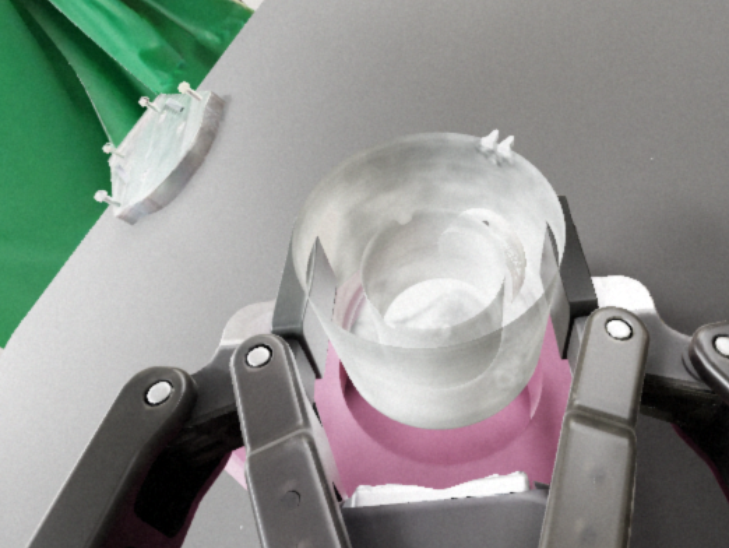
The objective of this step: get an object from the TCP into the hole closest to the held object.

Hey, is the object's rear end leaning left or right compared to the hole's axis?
left
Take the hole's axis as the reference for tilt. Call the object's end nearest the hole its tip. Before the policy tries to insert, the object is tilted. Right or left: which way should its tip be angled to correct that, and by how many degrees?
Left, 6.4 degrees
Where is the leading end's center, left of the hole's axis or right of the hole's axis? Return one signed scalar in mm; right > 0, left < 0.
-1.1
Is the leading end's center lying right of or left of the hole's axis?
left
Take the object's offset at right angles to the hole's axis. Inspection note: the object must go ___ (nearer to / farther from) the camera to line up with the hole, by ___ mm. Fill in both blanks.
Nearer to, 6.1 mm
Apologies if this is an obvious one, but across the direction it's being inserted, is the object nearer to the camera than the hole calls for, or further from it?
further
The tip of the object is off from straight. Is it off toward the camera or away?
away
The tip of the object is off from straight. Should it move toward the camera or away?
toward
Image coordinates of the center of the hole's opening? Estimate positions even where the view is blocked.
(441, 360)
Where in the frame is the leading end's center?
(441, 329)
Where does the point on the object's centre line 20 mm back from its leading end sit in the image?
(436, 293)
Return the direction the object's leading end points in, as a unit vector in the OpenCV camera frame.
[0.07, 0.64, 0.76]
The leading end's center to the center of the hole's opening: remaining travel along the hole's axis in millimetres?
6.7 mm
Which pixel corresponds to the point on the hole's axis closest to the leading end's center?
(443, 347)
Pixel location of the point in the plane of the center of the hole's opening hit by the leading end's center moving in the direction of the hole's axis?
(439, 342)
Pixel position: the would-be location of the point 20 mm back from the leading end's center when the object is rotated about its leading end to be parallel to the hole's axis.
(445, 286)
